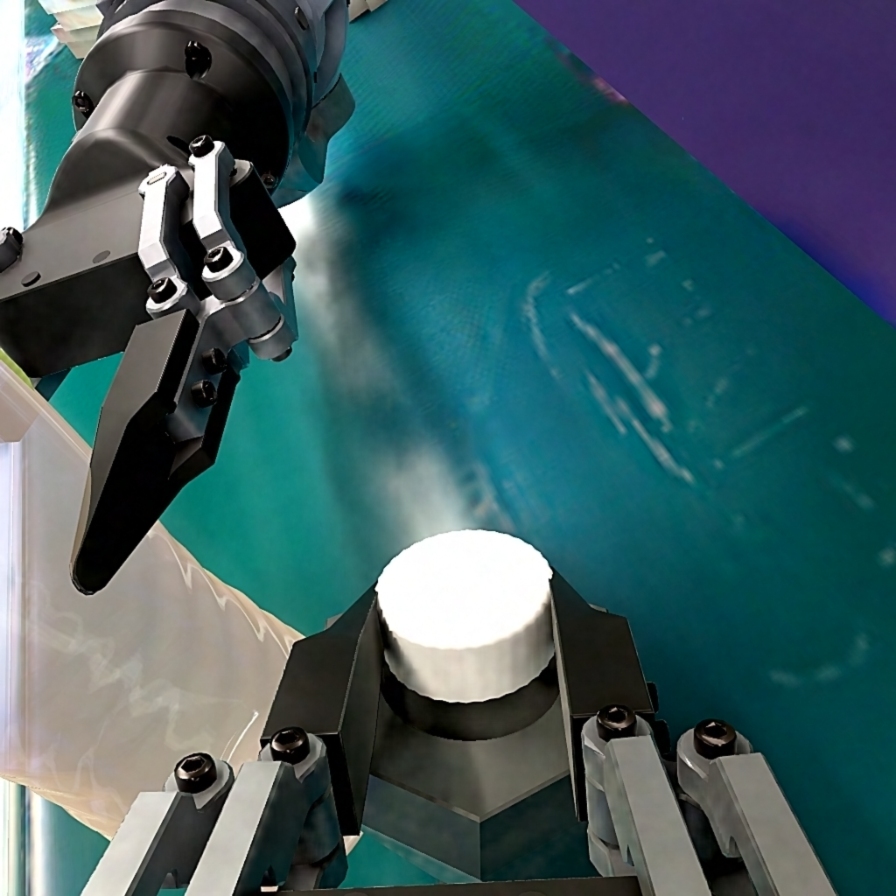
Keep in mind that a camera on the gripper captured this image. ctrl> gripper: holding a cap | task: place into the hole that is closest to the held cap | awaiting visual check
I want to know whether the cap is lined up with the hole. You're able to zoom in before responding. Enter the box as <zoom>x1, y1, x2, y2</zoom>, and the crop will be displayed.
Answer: <zoom>290, 460, 650, 820</zoom>
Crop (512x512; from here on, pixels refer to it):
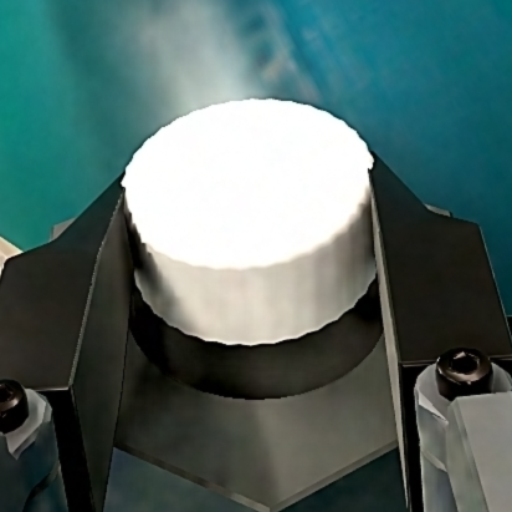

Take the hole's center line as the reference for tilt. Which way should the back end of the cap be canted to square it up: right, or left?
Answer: It should be canted right.

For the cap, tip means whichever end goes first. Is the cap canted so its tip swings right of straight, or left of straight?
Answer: Right

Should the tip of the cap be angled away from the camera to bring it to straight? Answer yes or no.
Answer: no

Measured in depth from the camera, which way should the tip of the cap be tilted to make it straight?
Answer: Toward the camera

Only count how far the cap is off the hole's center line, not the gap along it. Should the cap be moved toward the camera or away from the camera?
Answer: toward the camera

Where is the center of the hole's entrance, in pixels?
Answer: [256, 298]

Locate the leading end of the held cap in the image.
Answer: [256, 251]

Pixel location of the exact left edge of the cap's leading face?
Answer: [133, 261]

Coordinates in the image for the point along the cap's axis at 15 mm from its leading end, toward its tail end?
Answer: [246, 173]

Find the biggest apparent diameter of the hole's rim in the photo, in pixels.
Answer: 261 px

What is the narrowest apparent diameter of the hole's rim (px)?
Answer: 185 px

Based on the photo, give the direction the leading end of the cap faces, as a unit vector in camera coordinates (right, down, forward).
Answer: [0.11, 0.85, 0.51]

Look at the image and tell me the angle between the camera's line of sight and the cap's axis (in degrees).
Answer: 47 degrees

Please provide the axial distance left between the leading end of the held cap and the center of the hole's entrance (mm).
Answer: 7.5 mm

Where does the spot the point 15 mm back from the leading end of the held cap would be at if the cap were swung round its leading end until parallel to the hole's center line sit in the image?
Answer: [255, 170]

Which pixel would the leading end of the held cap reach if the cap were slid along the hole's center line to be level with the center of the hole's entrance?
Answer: [257, 289]

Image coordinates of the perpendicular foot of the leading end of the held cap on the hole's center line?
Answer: [256, 260]
